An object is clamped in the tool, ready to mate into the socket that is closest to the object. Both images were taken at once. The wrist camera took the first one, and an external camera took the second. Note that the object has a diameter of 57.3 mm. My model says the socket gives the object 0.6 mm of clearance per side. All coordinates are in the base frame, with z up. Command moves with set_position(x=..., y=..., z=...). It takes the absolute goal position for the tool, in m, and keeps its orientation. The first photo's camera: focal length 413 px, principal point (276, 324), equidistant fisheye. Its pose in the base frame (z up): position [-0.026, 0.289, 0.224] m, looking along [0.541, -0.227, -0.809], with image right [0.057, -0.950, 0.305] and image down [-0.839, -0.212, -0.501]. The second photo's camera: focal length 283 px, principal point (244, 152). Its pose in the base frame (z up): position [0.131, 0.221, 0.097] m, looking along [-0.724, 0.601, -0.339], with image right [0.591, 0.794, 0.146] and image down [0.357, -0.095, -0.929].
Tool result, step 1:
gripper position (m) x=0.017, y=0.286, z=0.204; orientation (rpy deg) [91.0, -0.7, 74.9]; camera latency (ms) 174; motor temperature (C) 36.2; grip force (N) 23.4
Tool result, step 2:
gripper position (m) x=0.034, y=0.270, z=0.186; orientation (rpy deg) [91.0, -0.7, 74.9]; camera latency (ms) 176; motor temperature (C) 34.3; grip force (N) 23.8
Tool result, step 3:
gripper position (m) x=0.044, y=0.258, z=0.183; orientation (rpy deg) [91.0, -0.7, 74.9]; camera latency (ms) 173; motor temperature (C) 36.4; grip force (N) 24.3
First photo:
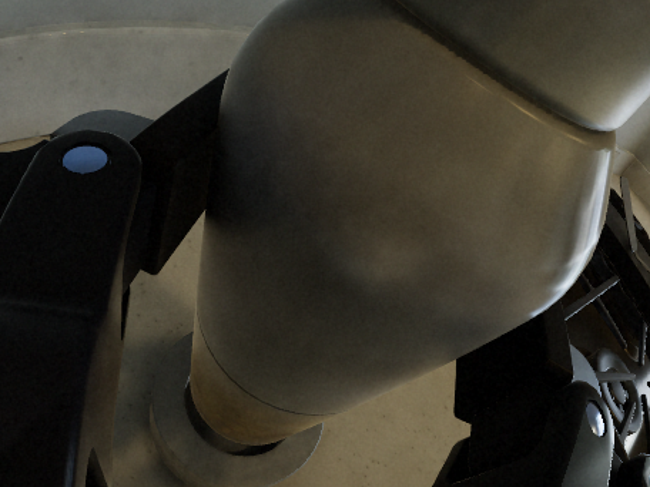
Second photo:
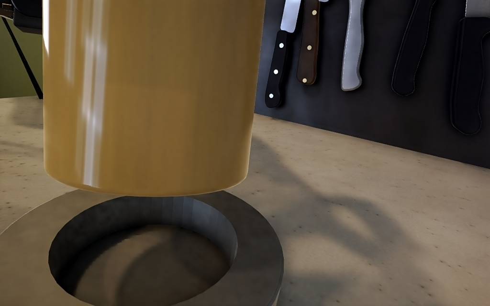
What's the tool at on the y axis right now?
0.258
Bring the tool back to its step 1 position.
set_position(x=0.017, y=0.286, z=0.204)
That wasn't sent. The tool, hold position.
set_position(x=0.044, y=0.258, z=0.183)
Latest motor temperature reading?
36.4 C
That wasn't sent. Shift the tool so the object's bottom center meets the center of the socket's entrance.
set_position(x=0.045, y=0.258, z=0.158)
